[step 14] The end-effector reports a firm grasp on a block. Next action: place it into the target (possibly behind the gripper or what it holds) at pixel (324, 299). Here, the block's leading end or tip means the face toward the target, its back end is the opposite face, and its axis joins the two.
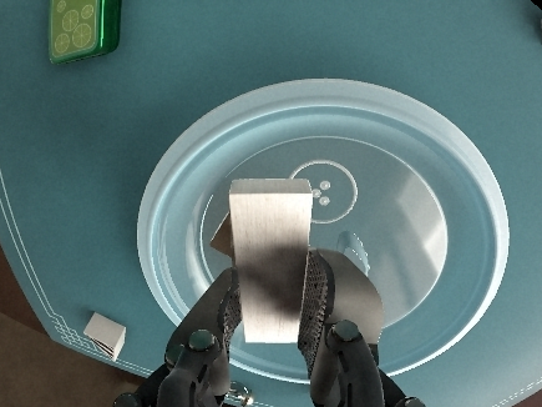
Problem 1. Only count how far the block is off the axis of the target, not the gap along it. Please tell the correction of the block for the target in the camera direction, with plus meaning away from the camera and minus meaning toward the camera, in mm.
+31 mm
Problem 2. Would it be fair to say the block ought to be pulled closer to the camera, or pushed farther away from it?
pushed
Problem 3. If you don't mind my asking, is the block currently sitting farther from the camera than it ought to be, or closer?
closer
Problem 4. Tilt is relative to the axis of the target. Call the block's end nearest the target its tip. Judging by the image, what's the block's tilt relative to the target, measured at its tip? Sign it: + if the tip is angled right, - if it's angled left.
-7°
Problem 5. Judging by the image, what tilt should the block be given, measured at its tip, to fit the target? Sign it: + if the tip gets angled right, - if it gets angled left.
7°
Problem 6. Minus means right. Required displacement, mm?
-30 mm
